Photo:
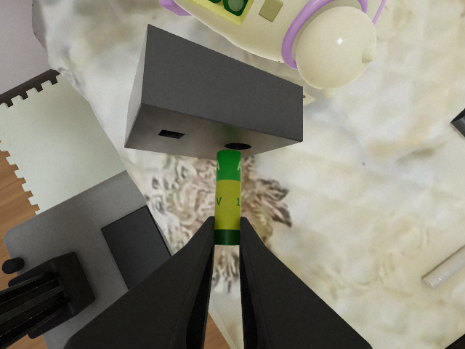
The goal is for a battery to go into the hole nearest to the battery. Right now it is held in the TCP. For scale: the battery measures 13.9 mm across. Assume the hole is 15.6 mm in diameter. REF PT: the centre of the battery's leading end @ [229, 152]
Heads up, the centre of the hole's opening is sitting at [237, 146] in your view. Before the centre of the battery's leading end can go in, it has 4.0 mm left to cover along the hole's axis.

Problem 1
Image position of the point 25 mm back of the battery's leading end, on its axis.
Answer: [228, 195]
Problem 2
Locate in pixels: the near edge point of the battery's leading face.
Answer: [229, 147]
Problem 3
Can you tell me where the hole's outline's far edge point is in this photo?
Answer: [237, 149]
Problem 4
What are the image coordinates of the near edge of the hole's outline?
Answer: [238, 143]
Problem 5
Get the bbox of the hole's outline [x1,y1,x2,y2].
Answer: [224, 143, 251, 149]
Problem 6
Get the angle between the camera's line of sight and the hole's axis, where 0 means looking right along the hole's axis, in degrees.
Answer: 76
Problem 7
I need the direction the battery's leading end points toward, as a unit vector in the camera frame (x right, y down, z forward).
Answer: [0.02, -0.95, 0.30]
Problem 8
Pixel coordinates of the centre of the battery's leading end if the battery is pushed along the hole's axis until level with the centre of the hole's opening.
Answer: [229, 145]
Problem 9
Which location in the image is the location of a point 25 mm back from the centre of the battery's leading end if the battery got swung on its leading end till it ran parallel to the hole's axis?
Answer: [227, 196]
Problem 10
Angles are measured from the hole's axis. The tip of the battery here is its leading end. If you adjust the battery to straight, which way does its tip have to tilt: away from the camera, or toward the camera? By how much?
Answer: Toward the camera, 11 degrees
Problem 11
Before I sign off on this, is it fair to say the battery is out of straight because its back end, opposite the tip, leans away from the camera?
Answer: No
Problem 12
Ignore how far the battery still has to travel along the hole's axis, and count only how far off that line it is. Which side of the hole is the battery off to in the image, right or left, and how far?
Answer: Left, 4.8 mm
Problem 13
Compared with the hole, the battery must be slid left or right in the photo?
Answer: Right
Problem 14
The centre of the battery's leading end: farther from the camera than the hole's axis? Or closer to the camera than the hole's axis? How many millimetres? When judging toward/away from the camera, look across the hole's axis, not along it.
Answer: Hard to tell from this view: somewhere between 9.0 mm closer and 2.0 mm farther. I'd look again from closer, or from another side.
